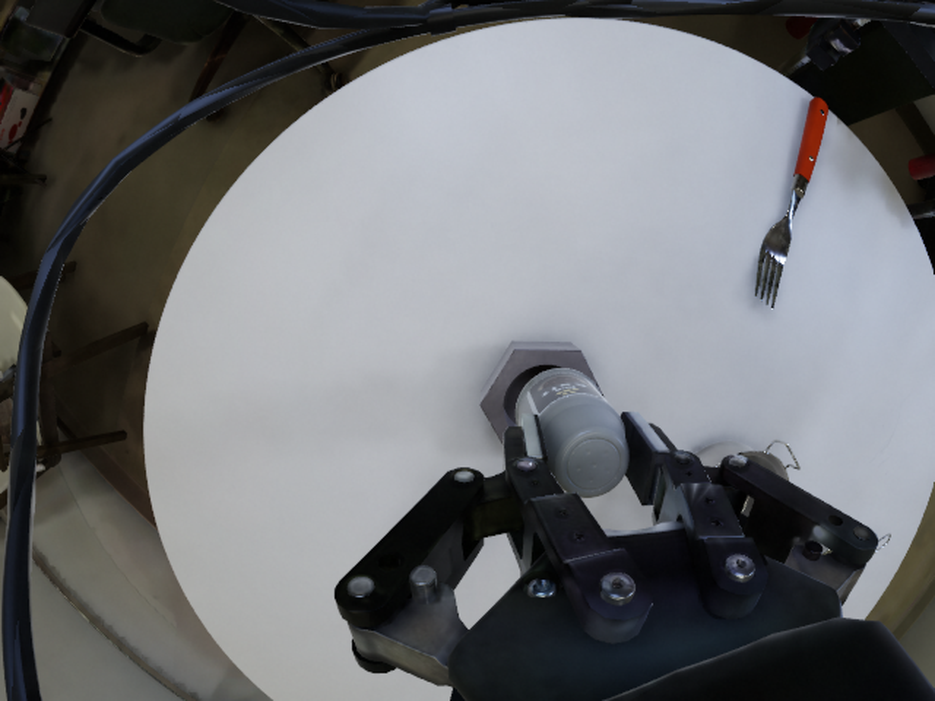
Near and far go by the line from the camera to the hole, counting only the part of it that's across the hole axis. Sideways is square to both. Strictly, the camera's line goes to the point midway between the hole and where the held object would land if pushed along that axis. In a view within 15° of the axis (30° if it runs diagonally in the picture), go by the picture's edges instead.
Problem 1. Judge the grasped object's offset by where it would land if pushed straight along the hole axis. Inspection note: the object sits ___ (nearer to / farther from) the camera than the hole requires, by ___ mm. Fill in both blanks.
Nearer to, 5.6 mm
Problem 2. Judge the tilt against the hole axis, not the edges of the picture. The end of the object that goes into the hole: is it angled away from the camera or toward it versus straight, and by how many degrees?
Away from the camera, 2°
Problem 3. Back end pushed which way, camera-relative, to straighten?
Away from the camera.
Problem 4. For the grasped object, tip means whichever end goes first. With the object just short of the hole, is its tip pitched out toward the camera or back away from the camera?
Back away from the camera
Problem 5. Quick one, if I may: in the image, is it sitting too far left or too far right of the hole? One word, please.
right
